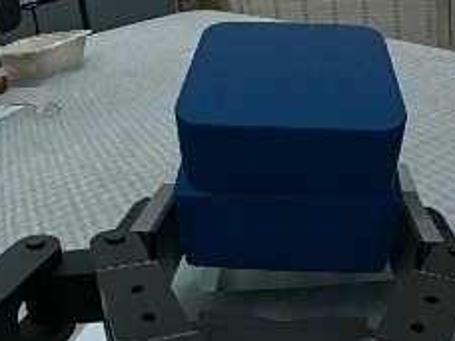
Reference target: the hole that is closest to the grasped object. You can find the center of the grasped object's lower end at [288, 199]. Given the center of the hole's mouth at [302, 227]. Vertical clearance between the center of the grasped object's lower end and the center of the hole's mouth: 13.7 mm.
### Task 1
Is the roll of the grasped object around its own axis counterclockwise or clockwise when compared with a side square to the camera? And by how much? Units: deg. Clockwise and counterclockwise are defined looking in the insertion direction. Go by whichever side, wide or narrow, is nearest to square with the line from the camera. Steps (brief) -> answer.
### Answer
Across its bottom, its midline runs from [199, 195] to [376, 201]
Square to the camera, that would run from [199, 195] to [376, 201]
So it's rolled about 0°
So: 0°
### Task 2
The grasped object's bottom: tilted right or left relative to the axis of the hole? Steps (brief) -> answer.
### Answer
Bottom at [288, 199]
50 mm back along its center line: [291, 78]
If it were straight, that would be at [271, 62]
The difference has a component of 18.6 px right
At about 3.27 px/mm, that's 18.6 / 3.27 = 5.7 mm
Its upper end leans asin(5.7 / 50) = 7° that way, so its bottom points left
So: Left
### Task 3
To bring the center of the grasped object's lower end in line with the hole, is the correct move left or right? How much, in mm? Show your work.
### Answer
Bottom at [288, 199], hole at [302, 227]
Gap along the axis ≈ 13.7 mm
Pushed straight in, it lands at [292, 231]
Its miss has a component of 10.6 px left
Scale that way ≈ 2.7 px/mm
Offset = 10.6 / 2.7 = 3.9 mm
So: Right, 3.9 mm
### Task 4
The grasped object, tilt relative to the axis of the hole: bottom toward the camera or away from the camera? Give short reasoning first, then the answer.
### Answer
If it were straight, the grasped object would be seen about 60° from end-on
It's seen about 45° from end-on
Its upper end leans 60 - 45 = 15° toward the camera, so its bottom points away from the camera
So: Away
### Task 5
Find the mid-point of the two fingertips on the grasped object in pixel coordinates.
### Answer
[287, 217]
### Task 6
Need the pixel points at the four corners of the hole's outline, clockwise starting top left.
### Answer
[225, 190], [381, 177], [409, 277], [196, 291]
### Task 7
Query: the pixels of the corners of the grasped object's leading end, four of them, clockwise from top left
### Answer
[211, 140], [368, 145], [386, 272], [184, 265]
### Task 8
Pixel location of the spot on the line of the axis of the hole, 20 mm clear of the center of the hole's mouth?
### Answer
[297, 180]
